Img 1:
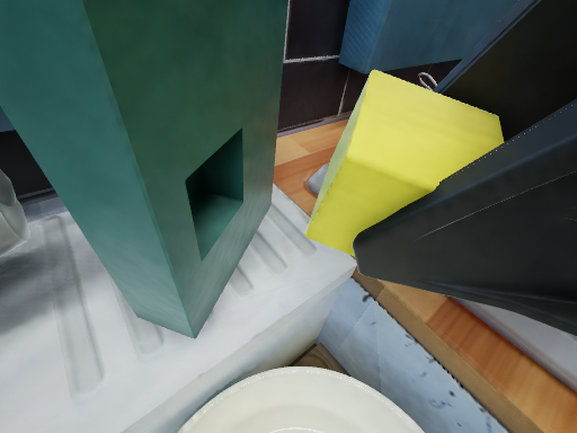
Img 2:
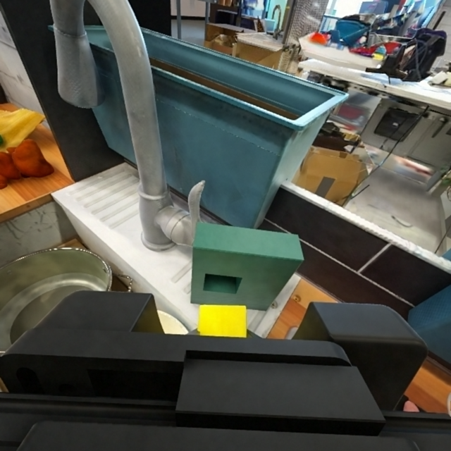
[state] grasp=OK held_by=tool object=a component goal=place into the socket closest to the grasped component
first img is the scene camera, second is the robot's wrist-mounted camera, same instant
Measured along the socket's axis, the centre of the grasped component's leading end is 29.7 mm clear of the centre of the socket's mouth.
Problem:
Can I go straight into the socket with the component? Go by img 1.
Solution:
Not yet. Tilt the component's rear end 6° up in the image and 6° towards the camera, pivoting on its leading end. Turn it 13° clockwise, as seen from its rear end. Move the component 16.8 mm down in the image and 10.6 mm away from the camera. Then push it straight in.

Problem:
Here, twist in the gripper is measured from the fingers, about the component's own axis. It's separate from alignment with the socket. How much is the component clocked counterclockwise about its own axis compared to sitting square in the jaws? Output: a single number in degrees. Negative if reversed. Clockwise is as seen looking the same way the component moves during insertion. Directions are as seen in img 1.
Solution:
7
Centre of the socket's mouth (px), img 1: (222, 194)
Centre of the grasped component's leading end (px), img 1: (335, 158)
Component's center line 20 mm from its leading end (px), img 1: (415, 189)
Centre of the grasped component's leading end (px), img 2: (224, 310)
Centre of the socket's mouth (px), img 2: (221, 284)
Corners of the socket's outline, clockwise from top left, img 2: (205, 273), (242, 277), (236, 294), (202, 290)
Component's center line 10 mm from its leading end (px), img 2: (224, 326)
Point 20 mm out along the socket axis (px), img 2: (220, 307)
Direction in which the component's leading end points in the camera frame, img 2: [0.04, -0.82, 0.57]
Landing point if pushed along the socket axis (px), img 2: (226, 272)
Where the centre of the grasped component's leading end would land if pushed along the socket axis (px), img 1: (219, 129)

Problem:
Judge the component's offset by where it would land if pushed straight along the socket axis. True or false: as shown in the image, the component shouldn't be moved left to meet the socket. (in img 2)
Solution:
False

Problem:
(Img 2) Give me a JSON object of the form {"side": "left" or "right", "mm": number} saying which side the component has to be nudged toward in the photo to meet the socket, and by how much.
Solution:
{"side": "left", "mm": 3.6}
